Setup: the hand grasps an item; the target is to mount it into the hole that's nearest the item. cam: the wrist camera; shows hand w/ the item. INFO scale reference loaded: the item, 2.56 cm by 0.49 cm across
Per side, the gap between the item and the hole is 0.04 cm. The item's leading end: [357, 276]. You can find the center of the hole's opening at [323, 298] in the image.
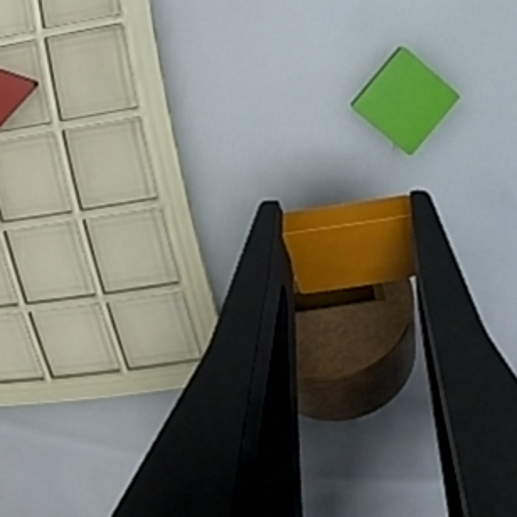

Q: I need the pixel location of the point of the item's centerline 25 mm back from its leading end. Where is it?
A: [346, 215]
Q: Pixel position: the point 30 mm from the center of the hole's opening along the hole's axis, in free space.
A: [307, 230]
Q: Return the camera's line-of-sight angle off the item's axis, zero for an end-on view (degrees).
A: 27.8°
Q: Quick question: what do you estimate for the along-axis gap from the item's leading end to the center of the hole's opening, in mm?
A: 26.8 mm
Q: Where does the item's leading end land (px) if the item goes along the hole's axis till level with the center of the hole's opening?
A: [366, 333]
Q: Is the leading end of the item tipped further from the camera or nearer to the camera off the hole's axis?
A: Further
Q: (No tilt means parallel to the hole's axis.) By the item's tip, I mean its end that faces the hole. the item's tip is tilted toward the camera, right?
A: no
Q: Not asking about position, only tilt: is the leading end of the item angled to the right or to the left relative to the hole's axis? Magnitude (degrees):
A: Right, 1.0°
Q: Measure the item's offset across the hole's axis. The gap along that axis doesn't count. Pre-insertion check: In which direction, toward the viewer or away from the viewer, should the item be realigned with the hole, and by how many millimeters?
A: Away from the viewer, 12.6 mm
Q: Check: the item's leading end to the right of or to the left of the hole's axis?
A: Right
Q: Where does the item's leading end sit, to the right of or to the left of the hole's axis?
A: Right
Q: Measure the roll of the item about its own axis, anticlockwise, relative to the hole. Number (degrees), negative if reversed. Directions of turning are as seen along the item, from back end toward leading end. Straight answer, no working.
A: -1.2
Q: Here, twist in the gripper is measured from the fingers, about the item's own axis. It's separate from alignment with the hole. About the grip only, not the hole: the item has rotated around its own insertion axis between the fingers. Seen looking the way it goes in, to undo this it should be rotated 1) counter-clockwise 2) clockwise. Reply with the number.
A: 2
